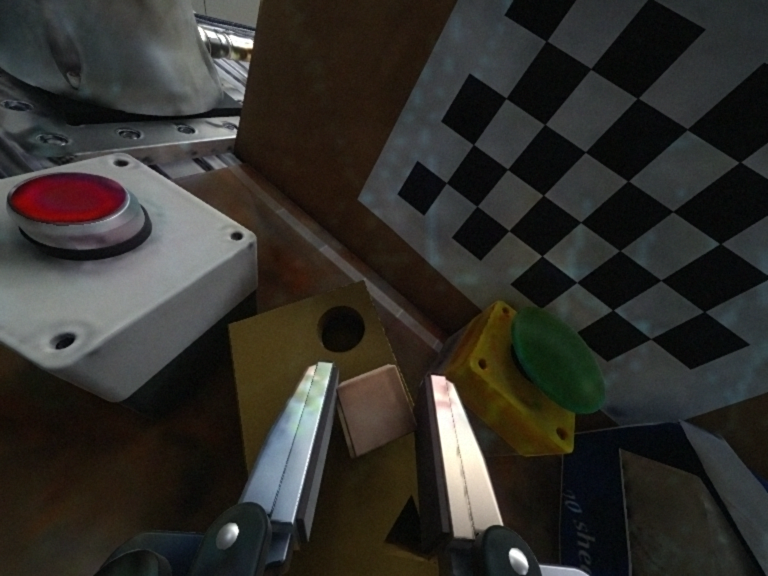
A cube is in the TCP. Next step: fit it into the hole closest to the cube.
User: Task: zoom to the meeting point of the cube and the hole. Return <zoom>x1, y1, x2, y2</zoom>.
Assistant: <zoom>290, 310, 470, 490</zoom>
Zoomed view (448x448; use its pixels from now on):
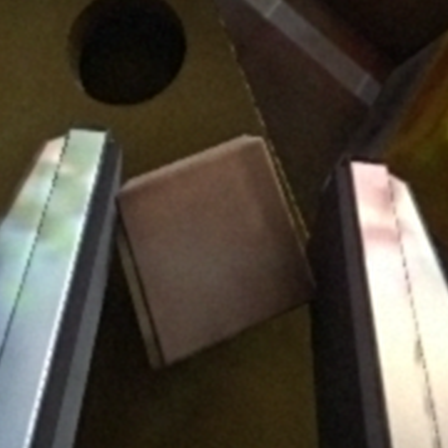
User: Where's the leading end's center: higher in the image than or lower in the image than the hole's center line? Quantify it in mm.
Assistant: Higher, 5.7 mm
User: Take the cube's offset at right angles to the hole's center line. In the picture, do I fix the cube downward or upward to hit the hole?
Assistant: Fix it downward in the picture.
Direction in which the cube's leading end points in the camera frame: [-0.09, 0.28, 0.96]
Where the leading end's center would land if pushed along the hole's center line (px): (208, 222)
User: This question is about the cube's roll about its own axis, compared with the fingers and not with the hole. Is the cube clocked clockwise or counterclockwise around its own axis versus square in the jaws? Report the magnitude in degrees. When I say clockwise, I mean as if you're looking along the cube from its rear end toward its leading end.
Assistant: Counterclockwise, 26.5°
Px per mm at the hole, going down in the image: 7.3
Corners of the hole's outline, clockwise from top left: (110, 220), (236, 167), (288, 308), (152, 371)
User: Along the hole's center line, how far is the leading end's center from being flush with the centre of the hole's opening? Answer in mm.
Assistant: Unclear when looking along the axis: about 3 to 14 mm. A side view would help.
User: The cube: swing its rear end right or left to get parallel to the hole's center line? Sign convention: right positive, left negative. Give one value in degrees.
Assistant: -3.6
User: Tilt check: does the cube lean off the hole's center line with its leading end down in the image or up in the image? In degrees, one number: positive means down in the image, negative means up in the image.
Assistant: -9.2
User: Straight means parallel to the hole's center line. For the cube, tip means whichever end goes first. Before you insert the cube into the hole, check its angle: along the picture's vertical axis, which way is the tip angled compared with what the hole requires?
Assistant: Up
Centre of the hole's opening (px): (197, 263)
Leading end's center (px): (208, 221)
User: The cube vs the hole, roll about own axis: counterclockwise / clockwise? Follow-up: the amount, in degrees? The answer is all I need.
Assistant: Clockwise, 0.8°
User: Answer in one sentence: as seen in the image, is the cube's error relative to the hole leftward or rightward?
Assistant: Its error is rightward.
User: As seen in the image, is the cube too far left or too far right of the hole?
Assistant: Too far right
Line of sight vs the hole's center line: 2.5°
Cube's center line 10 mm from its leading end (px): (211, 233)
